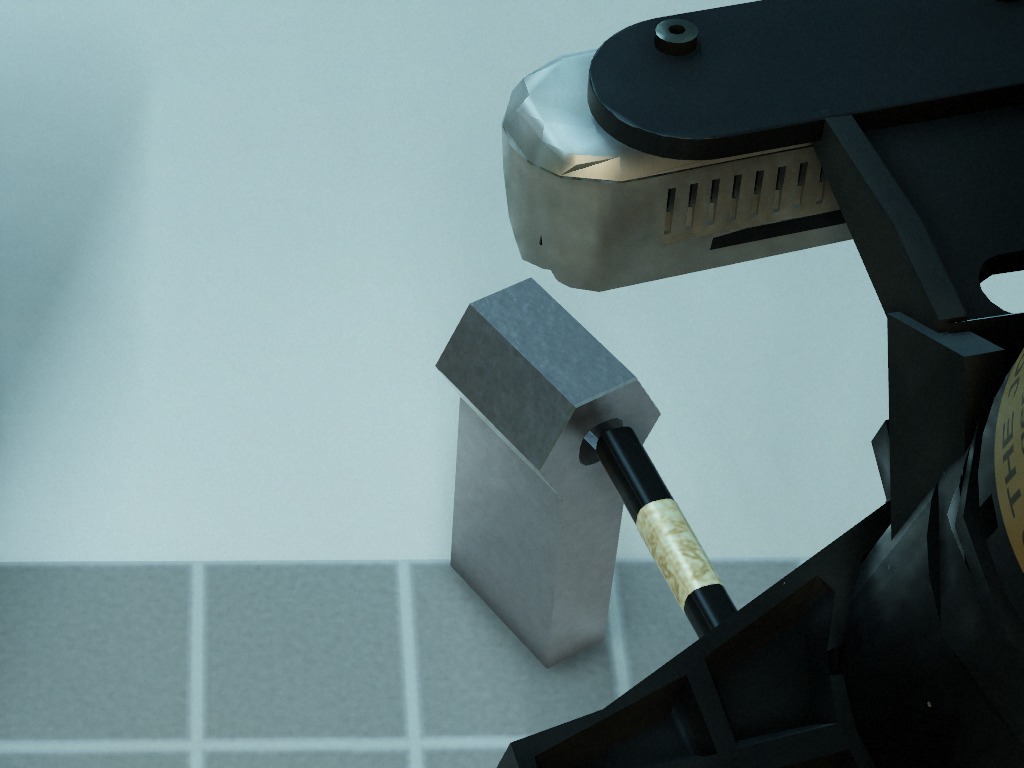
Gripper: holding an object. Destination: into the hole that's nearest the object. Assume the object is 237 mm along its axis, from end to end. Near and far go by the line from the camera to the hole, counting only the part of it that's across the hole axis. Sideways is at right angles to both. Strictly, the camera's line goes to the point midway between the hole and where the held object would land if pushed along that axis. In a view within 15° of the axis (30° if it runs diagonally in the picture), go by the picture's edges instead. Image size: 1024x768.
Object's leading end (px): [613, 439]
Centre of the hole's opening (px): [601, 441]
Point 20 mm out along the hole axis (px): [670, 510]
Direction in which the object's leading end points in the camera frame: [-0.36, -0.67, 0.65]
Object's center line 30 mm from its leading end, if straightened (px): [720, 543]
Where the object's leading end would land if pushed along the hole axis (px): [603, 429]
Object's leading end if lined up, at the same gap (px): [611, 451]
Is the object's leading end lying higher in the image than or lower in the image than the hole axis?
Higher
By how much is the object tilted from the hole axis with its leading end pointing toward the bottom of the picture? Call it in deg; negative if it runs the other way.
-13
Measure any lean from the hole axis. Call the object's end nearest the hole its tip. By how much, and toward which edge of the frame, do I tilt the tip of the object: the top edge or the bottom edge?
13° toward the bottom edge
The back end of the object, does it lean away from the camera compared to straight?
No
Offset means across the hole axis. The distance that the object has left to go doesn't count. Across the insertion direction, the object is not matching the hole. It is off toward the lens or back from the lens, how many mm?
Toward the lens, 2.1 mm.
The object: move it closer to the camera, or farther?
Farther
